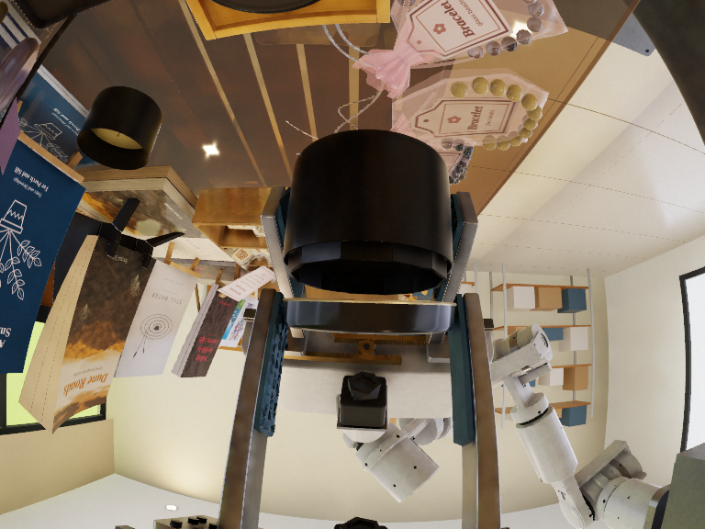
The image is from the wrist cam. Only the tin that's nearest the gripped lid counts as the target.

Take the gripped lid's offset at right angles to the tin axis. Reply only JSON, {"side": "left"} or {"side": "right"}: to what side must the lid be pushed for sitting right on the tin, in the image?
{"side": "left"}

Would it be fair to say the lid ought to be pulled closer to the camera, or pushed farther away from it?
pulled

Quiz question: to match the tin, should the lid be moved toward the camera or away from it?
Toward it

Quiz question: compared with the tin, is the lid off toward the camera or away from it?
Away from it

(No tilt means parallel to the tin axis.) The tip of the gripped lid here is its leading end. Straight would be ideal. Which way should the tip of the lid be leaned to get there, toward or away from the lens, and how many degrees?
Away from the lens, 7.7°

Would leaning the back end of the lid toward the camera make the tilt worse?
No
